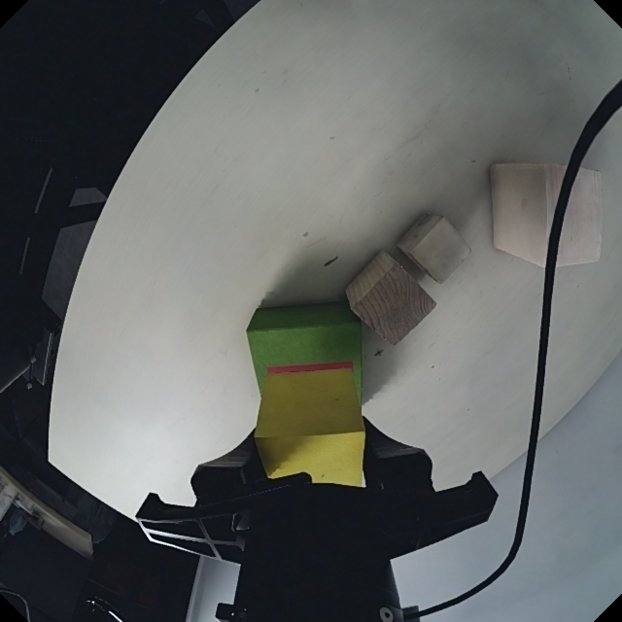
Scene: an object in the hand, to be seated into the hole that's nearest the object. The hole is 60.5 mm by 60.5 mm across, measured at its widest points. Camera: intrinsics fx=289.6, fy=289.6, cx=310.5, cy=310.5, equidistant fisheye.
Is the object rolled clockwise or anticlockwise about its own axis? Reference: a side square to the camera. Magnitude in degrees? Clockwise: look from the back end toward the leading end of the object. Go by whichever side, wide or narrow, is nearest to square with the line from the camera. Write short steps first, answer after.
Across its leading end, its midline runs from (271, 405) to (351, 399)
Square to the camera, that would run from (271, 403) to (351, 401)
So it's rolled about 3° anticlockwise
Answer: 3 deg anticlockwise
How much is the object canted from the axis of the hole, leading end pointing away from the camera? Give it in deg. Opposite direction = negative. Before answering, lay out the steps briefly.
If it were straight, the object would be seen about 41° from end-on
It's seen about 41° from end-on
Its back end leans 41 - 41 = 0°
Answer: 0
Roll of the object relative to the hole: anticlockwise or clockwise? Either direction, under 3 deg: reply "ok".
ok
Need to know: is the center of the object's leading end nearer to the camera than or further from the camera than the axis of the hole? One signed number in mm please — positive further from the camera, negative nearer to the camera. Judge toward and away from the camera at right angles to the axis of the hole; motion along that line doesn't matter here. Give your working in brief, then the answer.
Leading end at (311, 403), hole at (312, 397)
Gap along the axis ≈ 35.4 mm
Pushed straight in, it lands at (311, 375)
Its miss has a component of 22.0 px nearer to the camera
Scale that way ≈ 0.9 px/mm
Offset = 22.0 / 0.9 = 24.4 mm
Answer: -24.4
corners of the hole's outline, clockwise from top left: (274, 372), (345, 367), (347, 419), (284, 423)
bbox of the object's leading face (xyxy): [265, 367, 351, 431]
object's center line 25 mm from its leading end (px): (312, 426)
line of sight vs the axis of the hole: 40 deg
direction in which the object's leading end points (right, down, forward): [-0.02, -0.39, 0.92]
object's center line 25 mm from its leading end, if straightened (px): (311, 426)
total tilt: 1 deg
